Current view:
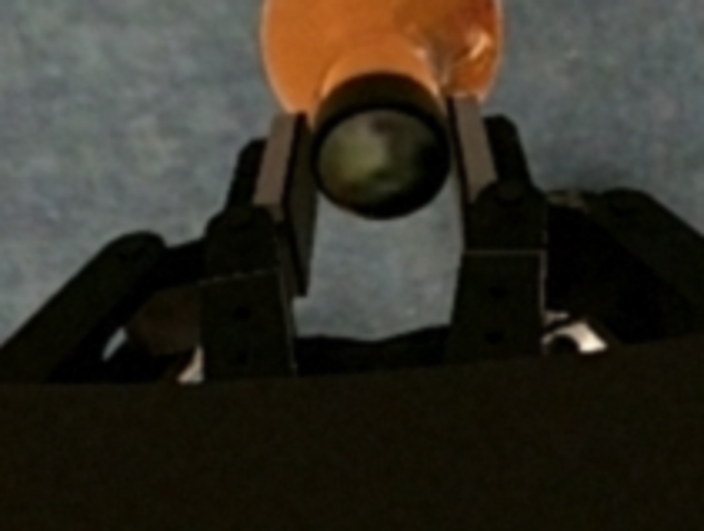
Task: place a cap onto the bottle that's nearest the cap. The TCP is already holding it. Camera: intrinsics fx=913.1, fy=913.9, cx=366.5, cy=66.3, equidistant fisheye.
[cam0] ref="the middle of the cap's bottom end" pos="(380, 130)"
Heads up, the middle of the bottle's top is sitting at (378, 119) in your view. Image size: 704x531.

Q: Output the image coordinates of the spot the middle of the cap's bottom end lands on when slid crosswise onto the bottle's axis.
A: (378, 123)

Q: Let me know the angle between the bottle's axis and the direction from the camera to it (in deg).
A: 28.3

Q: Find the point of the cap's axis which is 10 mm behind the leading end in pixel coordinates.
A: (379, 153)

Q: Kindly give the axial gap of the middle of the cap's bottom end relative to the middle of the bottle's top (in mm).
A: 1.9

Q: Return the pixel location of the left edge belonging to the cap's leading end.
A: (311, 127)

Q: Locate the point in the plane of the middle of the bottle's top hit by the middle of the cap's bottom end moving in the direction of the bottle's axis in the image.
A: (380, 126)

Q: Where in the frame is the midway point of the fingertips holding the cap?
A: (380, 157)

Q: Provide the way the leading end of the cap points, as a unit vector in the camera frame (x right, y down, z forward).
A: [0.03, -0.43, 0.90]

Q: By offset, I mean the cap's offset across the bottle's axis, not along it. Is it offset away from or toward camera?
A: Away

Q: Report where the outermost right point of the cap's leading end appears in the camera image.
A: (448, 132)
